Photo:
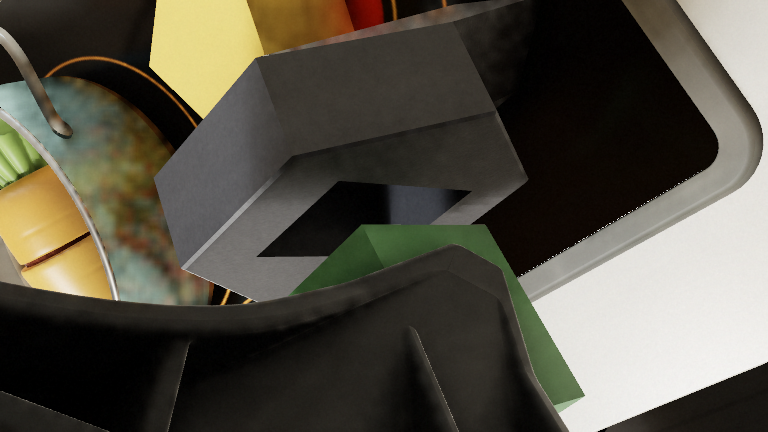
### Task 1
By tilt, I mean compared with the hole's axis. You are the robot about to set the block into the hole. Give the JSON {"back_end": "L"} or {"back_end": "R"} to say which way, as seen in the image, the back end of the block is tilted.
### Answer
{"back_end": "R"}
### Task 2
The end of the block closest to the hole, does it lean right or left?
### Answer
It leans left.
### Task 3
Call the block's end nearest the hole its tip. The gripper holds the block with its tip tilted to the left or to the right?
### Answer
The tip is tilted to the left.
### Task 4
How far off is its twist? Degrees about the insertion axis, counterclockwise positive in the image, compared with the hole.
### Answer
-2
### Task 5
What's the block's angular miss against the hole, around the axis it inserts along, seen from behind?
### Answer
2 degrees clockwise
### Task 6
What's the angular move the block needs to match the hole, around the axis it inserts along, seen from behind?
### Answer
2 degrees counterclockwise
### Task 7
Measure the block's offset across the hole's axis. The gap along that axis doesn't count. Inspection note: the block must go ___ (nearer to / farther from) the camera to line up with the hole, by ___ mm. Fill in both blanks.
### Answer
Farther from, 13.0 mm
